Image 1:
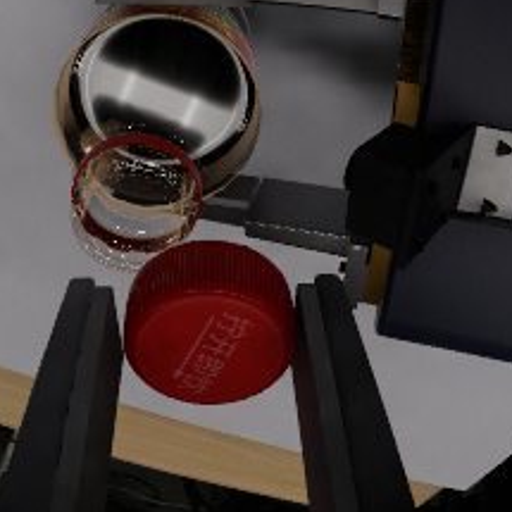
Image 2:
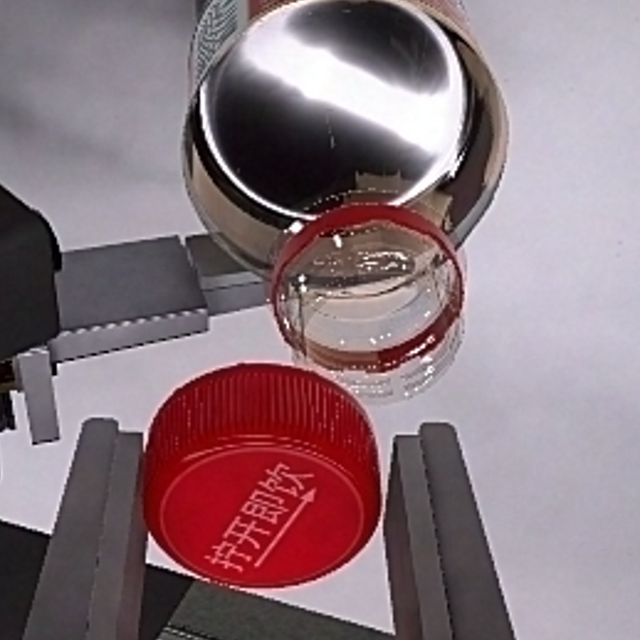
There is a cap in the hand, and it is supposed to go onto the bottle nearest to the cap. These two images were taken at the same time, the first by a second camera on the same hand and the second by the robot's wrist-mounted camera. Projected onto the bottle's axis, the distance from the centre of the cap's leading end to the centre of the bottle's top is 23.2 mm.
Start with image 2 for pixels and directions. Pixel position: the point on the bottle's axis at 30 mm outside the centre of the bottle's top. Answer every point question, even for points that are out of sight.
[400, 492]

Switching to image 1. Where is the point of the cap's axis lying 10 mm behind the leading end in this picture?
[209, 344]

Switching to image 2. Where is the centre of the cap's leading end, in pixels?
[261, 447]

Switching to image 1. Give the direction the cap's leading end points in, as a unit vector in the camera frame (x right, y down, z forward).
[-0.01, -0.67, 0.75]

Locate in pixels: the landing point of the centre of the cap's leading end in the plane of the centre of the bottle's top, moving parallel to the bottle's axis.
[211, 232]

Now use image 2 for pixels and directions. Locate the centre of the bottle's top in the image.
[375, 344]

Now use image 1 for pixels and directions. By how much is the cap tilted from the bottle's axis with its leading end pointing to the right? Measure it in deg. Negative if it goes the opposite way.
-0.8

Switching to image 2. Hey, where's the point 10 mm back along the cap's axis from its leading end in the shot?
[261, 504]

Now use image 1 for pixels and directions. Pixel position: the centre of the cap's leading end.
[209, 305]

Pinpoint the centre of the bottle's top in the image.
[129, 228]

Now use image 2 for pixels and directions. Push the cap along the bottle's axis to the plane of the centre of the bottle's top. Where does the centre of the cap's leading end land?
[258, 337]

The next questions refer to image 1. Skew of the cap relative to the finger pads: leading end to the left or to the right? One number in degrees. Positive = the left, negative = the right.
-0.3

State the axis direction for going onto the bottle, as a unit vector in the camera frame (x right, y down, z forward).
[0.00, -0.67, 0.74]

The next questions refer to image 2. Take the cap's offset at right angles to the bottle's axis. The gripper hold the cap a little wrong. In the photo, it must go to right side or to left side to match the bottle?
Right side

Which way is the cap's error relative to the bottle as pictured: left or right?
Left
